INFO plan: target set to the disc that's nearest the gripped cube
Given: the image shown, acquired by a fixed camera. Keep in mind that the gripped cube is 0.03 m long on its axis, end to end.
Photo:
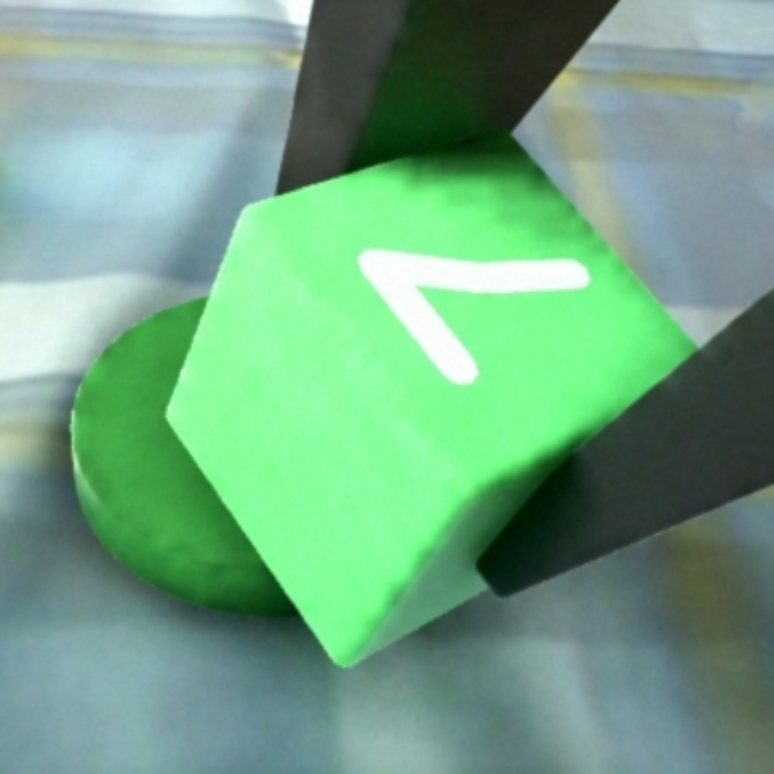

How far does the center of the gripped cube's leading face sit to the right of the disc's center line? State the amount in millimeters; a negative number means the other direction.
10
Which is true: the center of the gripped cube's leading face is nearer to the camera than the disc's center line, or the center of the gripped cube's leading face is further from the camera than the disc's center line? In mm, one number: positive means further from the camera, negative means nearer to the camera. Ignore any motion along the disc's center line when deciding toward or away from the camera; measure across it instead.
-17
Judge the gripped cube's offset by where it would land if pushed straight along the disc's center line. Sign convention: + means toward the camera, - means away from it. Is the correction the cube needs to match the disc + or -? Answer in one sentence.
The correction is -.
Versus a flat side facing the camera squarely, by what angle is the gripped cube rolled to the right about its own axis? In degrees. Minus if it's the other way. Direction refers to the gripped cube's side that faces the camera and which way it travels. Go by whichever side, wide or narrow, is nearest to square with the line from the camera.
-27
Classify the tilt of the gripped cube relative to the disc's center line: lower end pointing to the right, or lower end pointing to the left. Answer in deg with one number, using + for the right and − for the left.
-14
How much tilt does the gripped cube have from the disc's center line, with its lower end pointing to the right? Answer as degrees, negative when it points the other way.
-14
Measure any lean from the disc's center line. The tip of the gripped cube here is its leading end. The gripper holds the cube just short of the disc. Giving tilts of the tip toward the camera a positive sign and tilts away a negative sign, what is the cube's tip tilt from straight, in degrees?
-9°
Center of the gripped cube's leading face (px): [369, 481]
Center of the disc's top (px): [275, 415]
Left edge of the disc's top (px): [73, 394]
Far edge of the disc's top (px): [292, 288]
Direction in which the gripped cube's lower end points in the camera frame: [-0.32, 0.58, 0.75]
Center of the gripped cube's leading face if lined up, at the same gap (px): [279, 353]
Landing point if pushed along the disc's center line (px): [361, 542]
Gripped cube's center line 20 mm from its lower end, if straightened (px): [392, 325]
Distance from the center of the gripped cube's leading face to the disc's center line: 20 mm
